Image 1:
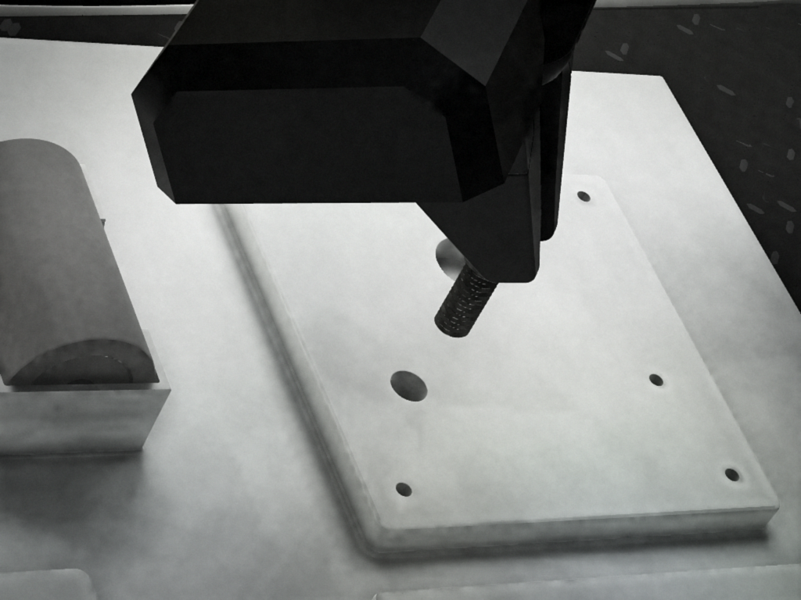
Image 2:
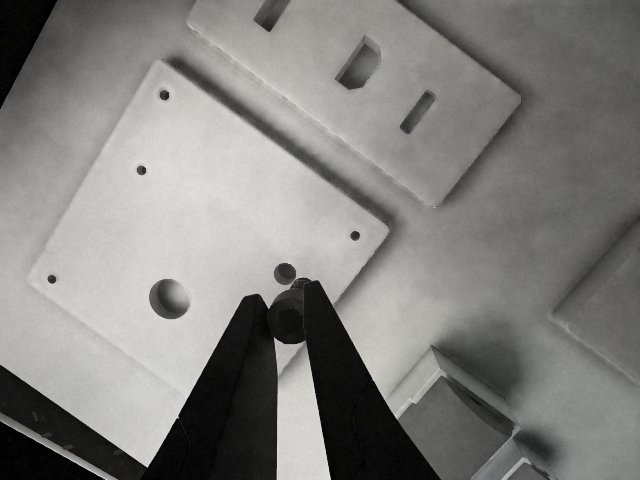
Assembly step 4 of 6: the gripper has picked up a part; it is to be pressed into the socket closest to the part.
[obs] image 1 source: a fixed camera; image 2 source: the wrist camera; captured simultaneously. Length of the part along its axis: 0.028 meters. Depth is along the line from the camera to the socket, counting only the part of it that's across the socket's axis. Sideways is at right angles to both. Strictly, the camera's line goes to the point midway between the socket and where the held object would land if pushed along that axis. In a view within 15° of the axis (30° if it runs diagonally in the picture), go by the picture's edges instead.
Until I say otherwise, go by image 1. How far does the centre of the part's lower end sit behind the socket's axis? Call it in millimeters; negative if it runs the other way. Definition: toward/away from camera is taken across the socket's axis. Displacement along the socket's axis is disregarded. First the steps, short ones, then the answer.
Image 1: leading end at [451, 325], socket at [409, 385]
Image 2: leading end at [303, 289], socket at [285, 274]
Let g be the gap along the axis, d the offset away from image 1's camera, and s the offset to the right in image 1
s ≈ 1.1 mm
In image 1 it looks 15.9 mm out along the axis: 0.75 g + 0.66 d = 15.9
In image 2 it looks 7.7 mm across the axis (right is positive): -0.72 d - 0.69 s = 7.7
Solving: g = 31.5 mm, d = -11.7 mm
Final answer: -11.7
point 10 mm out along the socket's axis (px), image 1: [426, 357]
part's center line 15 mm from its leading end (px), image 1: [479, 277]
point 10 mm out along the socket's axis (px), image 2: [280, 280]
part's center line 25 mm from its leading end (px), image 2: [292, 317]
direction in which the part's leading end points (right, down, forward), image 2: [0.08, -0.18, 0.98]
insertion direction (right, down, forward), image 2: [0.08, -0.17, 0.98]
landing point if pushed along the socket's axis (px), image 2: [313, 267]
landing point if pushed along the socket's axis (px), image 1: [395, 417]
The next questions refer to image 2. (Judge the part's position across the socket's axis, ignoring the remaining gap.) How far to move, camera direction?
8.1 mm away from the camera.
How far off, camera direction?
8.1 mm too close to the camera.
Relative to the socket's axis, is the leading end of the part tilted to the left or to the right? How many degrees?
0°
